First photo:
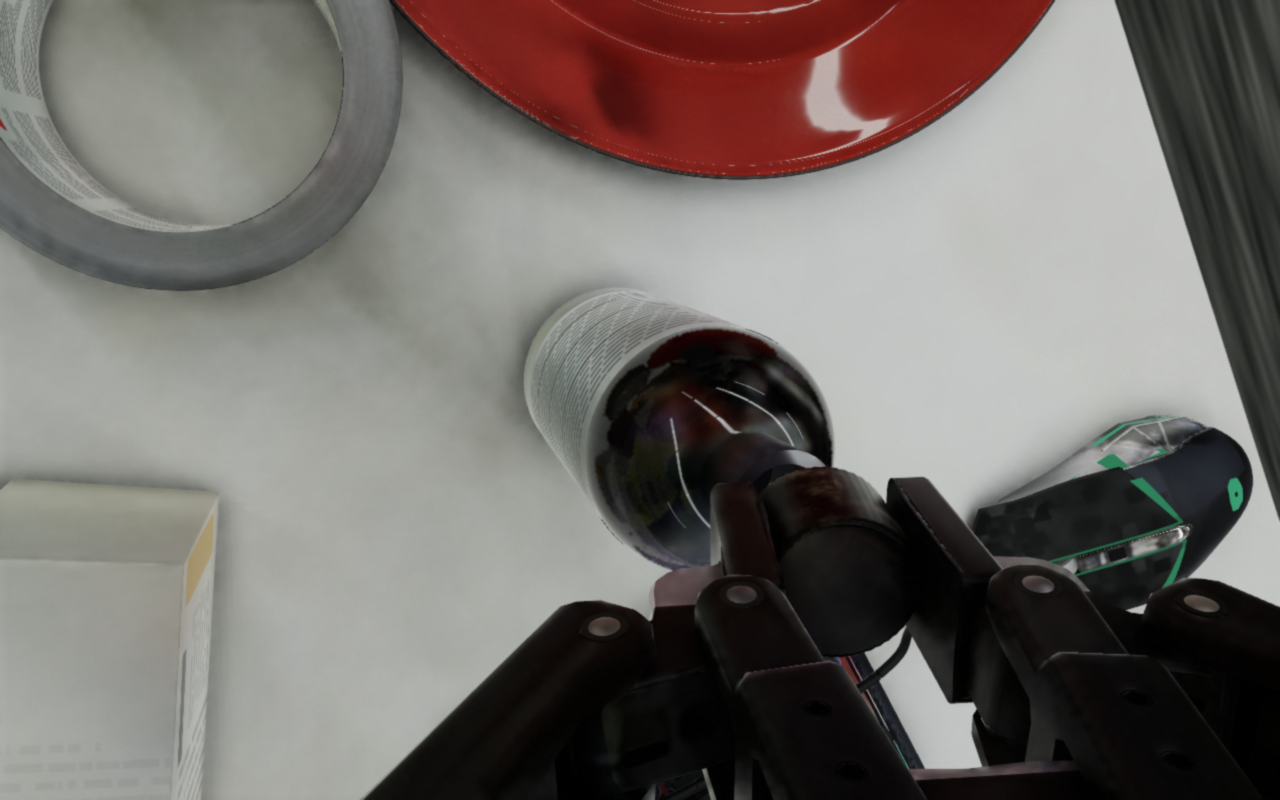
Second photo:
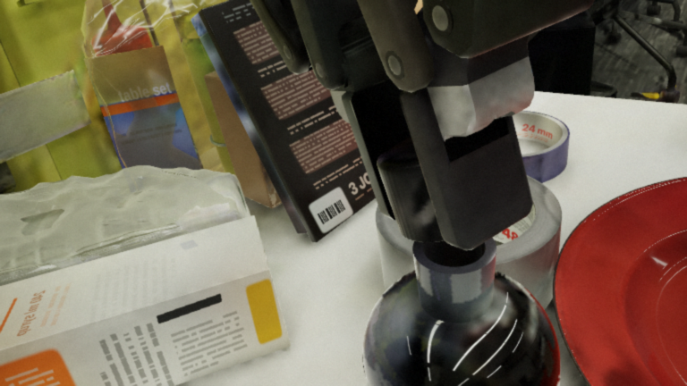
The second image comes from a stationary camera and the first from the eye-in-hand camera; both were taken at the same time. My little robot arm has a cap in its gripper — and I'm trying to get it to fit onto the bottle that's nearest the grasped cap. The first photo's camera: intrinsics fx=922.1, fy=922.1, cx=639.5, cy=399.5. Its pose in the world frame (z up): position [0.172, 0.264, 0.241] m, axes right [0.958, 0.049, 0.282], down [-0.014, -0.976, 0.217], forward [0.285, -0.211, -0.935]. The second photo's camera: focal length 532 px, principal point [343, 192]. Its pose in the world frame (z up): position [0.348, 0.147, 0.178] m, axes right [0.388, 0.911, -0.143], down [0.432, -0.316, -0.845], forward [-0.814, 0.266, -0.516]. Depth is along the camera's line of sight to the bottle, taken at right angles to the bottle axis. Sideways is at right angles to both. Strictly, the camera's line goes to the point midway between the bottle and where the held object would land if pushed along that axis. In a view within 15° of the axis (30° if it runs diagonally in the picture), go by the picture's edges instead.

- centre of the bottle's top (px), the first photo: [783, 505]
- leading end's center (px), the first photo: [815, 532]
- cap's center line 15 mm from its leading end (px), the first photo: [833, 576]
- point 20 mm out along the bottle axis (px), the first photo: [833, 542]
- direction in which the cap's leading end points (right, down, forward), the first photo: [-0.03, -0.35, 0.94]
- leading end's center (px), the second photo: [449, 215]
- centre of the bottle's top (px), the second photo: [453, 246]
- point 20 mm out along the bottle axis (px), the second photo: [450, 183]
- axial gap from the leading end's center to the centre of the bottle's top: 11.5 mm
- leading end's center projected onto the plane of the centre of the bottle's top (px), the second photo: [451, 250]
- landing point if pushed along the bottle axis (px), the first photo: [788, 511]
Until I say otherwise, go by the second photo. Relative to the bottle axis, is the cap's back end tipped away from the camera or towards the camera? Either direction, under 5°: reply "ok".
away
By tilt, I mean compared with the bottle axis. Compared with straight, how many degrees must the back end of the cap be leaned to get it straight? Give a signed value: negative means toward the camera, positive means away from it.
-8°
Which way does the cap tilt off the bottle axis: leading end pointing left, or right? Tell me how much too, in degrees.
14° right
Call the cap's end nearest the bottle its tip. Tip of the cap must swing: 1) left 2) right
1
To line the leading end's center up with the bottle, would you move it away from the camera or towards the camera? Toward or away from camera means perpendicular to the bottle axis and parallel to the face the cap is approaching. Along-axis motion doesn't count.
away
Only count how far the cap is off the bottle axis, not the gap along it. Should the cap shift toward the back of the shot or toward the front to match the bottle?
Toward the back
